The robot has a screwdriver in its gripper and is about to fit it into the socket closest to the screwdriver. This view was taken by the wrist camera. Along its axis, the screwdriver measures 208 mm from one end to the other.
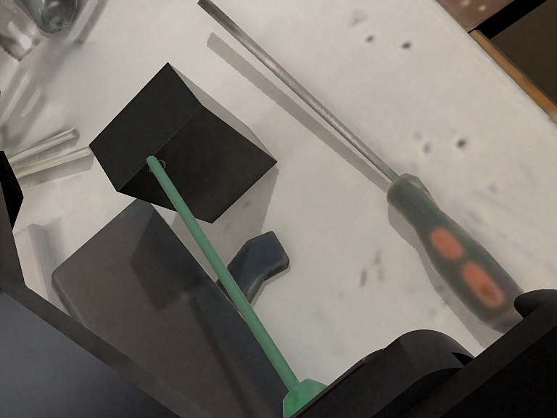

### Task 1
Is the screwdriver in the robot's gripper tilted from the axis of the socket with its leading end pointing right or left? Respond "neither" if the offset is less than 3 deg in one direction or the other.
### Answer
neither
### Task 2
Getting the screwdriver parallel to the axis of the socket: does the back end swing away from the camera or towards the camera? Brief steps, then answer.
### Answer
If it were straight, the screwdriver would be seen about 52° from end-on
It's seen about 42° from end-on
Its back end leans 52 - 42 = 10° towards the camera, so its leading end points away from the camera
Answer: away
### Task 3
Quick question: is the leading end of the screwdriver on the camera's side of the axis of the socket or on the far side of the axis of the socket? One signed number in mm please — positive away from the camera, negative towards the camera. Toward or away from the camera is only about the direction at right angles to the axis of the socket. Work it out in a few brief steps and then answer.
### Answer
Leading end at [151, 159], socket at [157, 166]
Gap along the axis ≈ 2.1 mm
Pushed straight in, it lands at [149, 156]
Its miss has a component of 13.0 px towards the camera
Scale that way ≈ 1.32 px/mm
Offset = 13.0 / 1.32 = 9.8 mm
Answer: -9.8
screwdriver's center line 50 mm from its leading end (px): [196, 231]
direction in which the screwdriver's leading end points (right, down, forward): [-0.52, -0.64, 0.57]
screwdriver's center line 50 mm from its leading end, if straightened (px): [205, 240]
